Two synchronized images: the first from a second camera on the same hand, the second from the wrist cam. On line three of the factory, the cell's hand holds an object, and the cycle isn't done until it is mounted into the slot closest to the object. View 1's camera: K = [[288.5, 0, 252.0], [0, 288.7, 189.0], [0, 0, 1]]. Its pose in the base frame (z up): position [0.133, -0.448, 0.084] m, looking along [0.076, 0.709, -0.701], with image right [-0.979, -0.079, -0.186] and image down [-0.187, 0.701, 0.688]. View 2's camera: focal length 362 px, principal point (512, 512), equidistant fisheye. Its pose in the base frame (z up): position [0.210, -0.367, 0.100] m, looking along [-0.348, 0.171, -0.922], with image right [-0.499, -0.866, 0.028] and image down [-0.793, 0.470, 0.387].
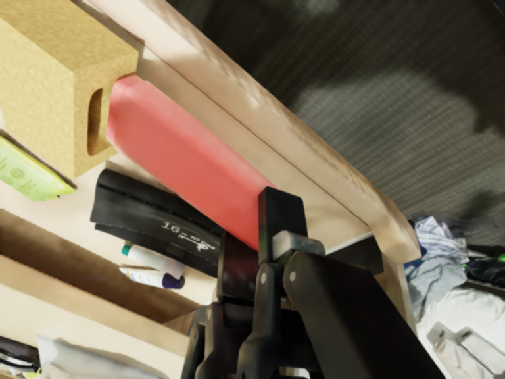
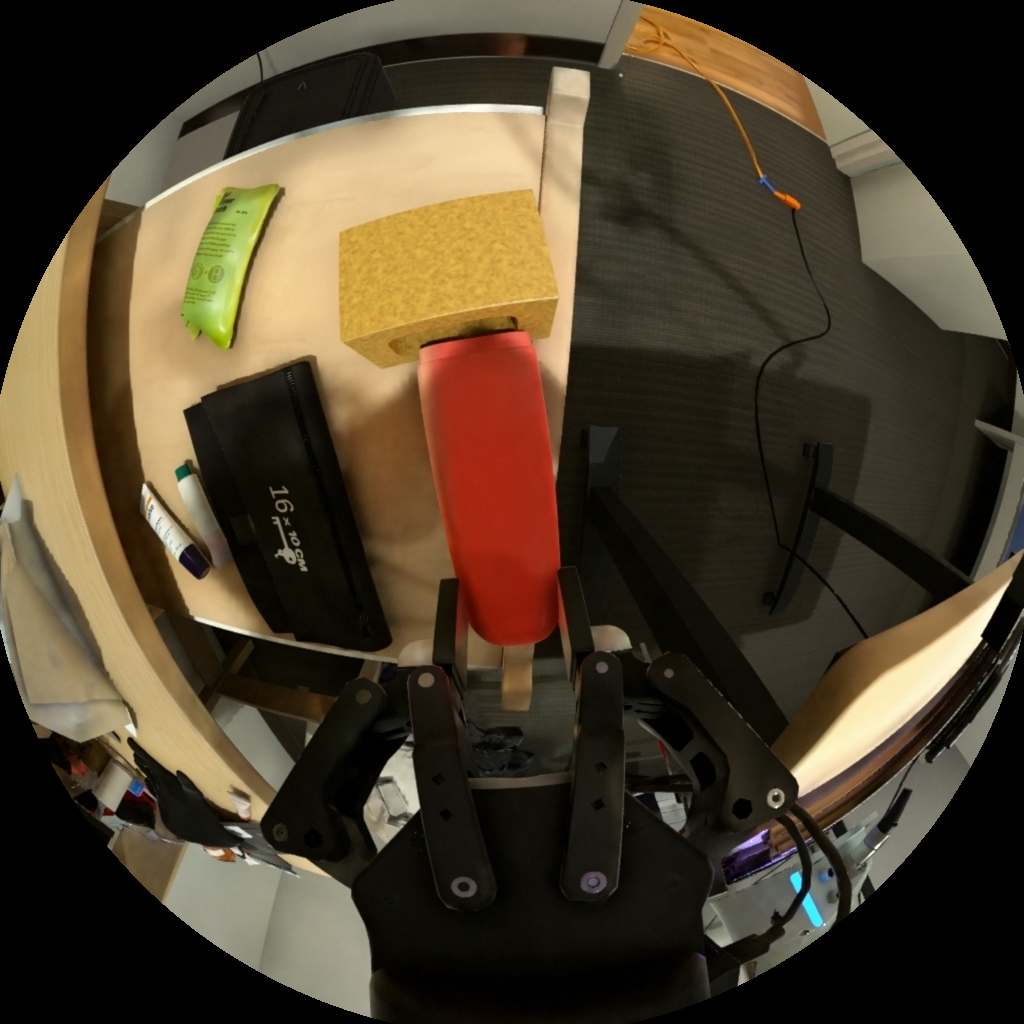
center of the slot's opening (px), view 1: (104, 121)
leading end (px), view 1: (120, 109)
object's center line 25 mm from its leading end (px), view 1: (157, 137)
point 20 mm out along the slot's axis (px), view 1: (134, 144)
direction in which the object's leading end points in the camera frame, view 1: [-0.79, -0.61, 0.01]
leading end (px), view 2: (474, 345)
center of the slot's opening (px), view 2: (453, 336)
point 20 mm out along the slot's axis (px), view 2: (461, 388)
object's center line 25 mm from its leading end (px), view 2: (483, 408)
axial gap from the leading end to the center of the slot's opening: 2.1 mm
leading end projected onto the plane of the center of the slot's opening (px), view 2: (473, 340)
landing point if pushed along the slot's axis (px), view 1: (117, 107)

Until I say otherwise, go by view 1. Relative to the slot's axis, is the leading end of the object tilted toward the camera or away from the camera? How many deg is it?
0°

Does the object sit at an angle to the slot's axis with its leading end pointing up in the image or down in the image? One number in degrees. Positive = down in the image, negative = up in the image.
-1

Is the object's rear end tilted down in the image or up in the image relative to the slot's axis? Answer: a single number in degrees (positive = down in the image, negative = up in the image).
1

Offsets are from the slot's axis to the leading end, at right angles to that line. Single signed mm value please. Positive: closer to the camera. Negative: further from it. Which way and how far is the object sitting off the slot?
-0.8

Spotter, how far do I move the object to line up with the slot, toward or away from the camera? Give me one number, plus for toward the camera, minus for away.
+0.8 mm

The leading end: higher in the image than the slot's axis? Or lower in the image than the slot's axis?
higher

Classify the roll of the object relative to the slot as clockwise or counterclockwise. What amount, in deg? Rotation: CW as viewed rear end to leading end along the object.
clockwise, 1°

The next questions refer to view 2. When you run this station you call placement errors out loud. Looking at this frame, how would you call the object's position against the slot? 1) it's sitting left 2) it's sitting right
2
